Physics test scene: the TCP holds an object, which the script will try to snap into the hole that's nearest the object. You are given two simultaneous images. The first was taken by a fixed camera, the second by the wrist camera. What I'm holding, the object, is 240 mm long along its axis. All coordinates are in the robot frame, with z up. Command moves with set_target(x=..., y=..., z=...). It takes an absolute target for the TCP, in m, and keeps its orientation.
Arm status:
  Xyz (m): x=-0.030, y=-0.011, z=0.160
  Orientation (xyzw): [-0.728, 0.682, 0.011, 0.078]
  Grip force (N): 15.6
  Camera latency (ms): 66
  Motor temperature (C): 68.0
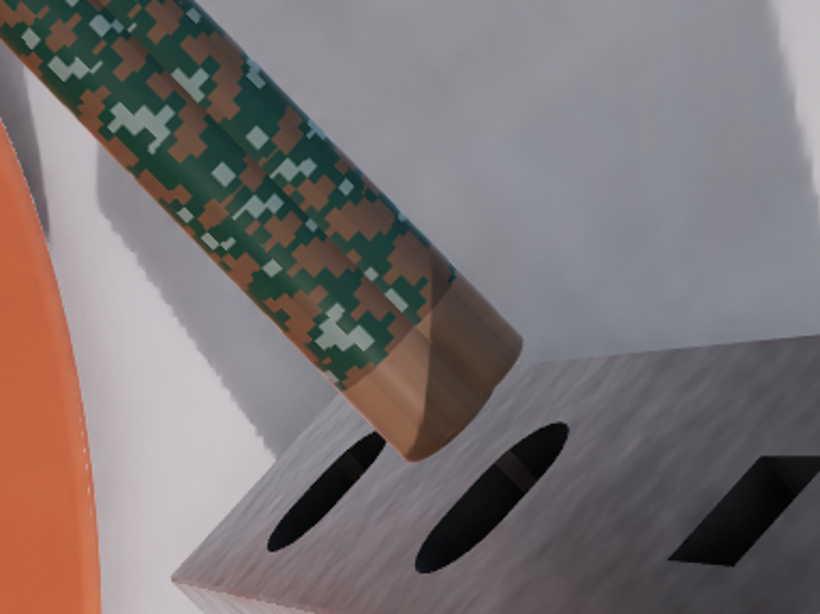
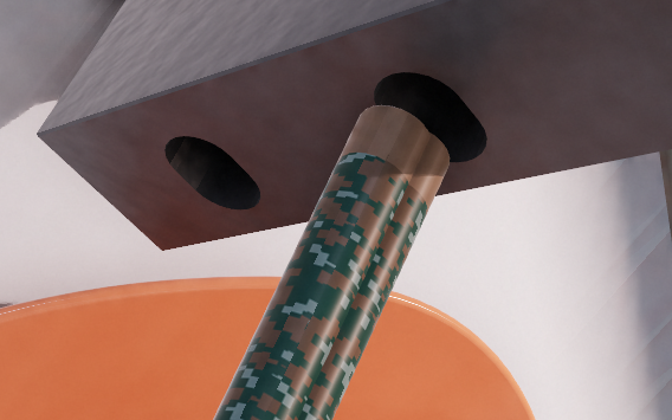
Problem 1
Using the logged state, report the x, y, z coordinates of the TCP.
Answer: x=-0.030, y=-0.011, z=0.160
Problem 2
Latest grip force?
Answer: 15.6 N
